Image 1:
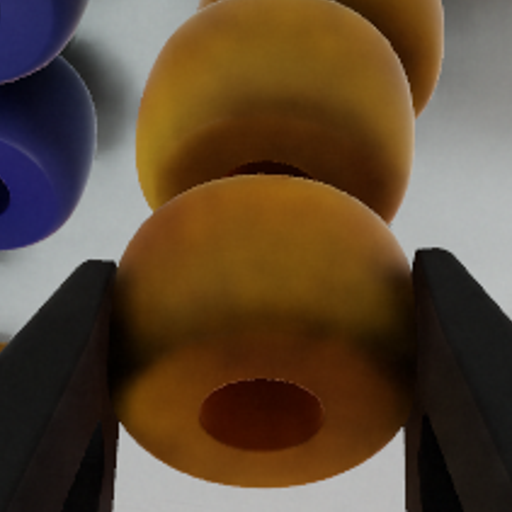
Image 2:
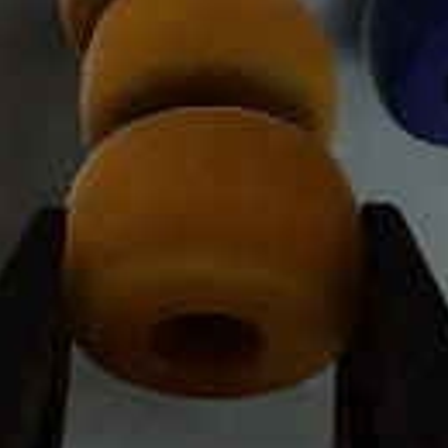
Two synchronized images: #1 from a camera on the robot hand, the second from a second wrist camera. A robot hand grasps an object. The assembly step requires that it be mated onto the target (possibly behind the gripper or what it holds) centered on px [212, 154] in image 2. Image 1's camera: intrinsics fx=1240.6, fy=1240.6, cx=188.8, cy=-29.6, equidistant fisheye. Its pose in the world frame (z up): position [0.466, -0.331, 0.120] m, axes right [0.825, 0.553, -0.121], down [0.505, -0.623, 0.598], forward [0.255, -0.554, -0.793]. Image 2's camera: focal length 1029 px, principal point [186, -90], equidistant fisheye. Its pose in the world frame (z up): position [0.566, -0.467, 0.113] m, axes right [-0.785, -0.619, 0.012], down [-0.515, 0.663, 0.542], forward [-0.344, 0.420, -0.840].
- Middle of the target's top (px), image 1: [269, 199]
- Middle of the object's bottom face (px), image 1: [264, 262]
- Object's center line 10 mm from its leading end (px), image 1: [263, 342]
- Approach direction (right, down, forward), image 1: [0.12, -0.60, 0.79]
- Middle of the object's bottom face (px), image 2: [215, 183]
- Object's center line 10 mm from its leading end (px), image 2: [210, 266]
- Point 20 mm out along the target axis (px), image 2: [218, 308]
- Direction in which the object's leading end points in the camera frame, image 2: [0.06, -0.59, 0.80]
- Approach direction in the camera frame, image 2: [-0.01, -0.54, 0.84]
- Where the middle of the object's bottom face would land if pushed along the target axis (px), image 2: [213, 139]
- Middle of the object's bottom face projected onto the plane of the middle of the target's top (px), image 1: [269, 214]

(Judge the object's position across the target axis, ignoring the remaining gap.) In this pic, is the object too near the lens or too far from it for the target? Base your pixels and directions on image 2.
Too near

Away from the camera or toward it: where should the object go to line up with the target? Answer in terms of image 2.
Away from it

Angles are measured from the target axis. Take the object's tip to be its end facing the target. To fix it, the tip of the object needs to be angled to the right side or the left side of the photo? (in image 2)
It needs to be angled to the left side.

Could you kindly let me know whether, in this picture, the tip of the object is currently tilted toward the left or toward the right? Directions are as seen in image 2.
The tip is tilted toward the right.

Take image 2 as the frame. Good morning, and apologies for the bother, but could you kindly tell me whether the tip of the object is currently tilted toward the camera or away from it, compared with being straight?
Toward

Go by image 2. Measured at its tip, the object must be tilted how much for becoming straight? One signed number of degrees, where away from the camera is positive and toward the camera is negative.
+3°

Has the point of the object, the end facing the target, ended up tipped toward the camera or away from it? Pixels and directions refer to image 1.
Away from it

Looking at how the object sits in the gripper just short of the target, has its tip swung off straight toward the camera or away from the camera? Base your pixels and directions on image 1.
Its tip has swung 4° away from the camera.

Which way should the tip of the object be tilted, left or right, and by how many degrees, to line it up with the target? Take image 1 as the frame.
Right, 4 degrees
